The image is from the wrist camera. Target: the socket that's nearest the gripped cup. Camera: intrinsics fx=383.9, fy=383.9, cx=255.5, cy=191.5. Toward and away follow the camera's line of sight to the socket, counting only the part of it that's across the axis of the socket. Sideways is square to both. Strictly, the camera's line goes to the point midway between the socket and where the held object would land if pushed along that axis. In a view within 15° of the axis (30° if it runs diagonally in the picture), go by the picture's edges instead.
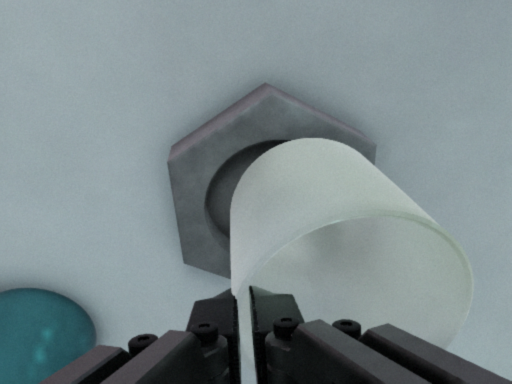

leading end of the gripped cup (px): (305,207)
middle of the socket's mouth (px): (275,207)
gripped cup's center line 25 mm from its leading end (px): (316,233)
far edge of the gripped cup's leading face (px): (324,262)
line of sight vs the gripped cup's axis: 31°
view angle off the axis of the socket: 30°
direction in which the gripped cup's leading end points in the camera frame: [-0.10, -0.44, 0.89]
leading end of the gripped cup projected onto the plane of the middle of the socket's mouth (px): (297,191)
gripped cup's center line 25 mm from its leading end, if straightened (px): (317,233)
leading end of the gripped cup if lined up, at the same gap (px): (281,224)

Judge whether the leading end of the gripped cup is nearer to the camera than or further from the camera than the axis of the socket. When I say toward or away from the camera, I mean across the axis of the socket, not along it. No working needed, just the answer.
nearer

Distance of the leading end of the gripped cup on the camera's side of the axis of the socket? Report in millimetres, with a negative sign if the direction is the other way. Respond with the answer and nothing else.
5

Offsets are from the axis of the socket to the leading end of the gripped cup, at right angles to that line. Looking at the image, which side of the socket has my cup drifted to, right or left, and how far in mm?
Right, 15 mm
